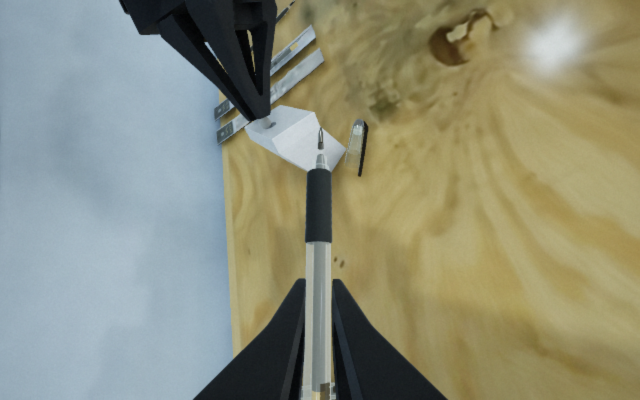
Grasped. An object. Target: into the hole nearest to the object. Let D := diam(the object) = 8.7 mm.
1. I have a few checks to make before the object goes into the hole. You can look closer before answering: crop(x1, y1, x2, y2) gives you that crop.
crop(230, 60, 330, 160)
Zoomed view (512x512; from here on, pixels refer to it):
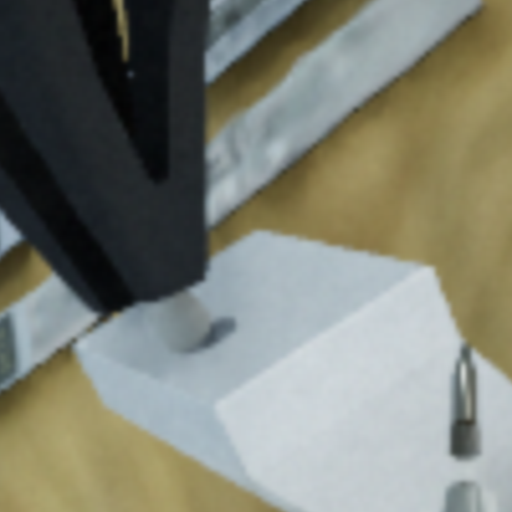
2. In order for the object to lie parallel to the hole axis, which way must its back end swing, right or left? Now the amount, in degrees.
Right, 10°
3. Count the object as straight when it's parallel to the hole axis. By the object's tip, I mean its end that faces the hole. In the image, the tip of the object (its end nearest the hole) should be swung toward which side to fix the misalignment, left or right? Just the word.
left
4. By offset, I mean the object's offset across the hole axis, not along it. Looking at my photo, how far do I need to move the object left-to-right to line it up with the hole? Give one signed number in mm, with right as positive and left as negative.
+2.1 mm
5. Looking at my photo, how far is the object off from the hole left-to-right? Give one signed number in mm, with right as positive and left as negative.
-2.1 mm
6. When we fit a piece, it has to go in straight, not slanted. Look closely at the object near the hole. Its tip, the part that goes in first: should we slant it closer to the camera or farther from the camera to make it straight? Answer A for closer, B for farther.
A
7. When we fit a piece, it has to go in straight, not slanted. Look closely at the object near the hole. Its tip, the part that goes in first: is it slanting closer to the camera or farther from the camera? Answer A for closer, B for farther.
B
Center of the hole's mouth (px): (206, 336)
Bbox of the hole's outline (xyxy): [175, 318, 237, 354]
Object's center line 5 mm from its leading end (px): (170, 308)
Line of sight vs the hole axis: 71°
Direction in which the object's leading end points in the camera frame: [0.43, 0.52, 0.74]
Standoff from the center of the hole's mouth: 1.7 mm
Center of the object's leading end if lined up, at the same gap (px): (201, 326)
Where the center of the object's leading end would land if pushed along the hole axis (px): (193, 341)
